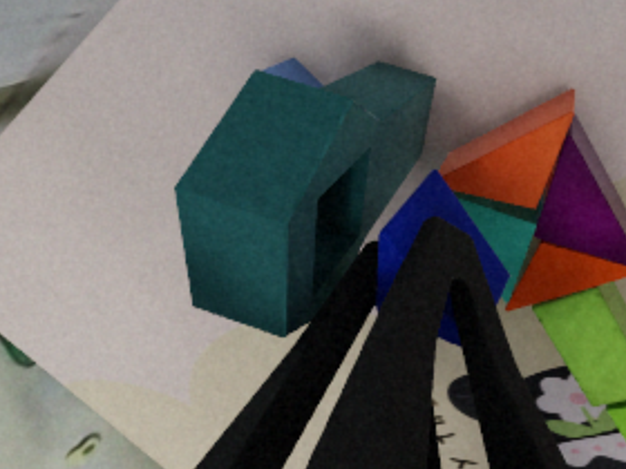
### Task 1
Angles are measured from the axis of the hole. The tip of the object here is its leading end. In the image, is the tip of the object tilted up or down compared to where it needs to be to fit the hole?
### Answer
up

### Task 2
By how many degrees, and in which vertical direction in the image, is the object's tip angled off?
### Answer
3° up

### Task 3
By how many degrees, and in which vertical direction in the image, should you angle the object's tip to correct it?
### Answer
3° down

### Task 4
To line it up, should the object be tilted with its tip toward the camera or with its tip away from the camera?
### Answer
Tilt it 7° with its tip toward the camera.

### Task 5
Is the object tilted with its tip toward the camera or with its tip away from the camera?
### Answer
It's tilted 7° with its tip away from the camera.
